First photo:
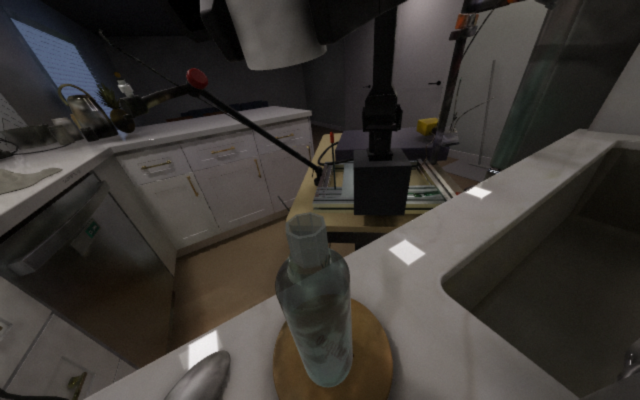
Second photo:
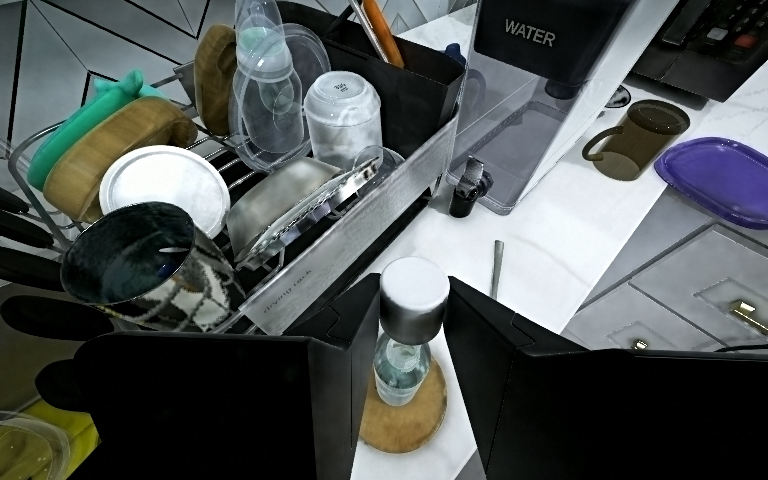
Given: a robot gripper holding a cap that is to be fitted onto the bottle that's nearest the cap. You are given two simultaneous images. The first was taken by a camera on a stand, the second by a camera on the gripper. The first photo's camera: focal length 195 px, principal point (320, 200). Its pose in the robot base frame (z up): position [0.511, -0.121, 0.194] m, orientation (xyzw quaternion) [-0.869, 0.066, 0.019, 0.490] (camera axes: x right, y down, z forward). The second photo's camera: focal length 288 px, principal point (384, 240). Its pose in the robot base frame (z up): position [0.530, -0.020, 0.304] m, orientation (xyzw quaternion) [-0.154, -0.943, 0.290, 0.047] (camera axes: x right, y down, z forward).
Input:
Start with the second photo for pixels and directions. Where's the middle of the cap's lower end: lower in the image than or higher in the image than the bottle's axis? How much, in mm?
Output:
4.6 mm lower
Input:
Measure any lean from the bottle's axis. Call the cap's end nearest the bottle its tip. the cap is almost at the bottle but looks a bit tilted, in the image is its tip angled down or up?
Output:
its tip is angled down.
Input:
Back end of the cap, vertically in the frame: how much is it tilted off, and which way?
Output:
14°, up
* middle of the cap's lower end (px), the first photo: (287, 58)
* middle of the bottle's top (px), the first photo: (305, 224)
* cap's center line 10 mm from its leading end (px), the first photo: (276, 11)
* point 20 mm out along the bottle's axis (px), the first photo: (297, 182)
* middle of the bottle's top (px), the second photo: (404, 344)
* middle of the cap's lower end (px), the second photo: (410, 316)
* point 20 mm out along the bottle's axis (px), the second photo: (407, 334)
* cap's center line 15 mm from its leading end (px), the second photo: (413, 291)
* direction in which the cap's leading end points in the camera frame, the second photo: [0.00, 0.75, 0.67]
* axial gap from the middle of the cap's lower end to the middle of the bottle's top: 57.6 mm
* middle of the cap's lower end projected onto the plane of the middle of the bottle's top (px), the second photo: (402, 353)
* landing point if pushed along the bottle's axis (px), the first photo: (311, 218)
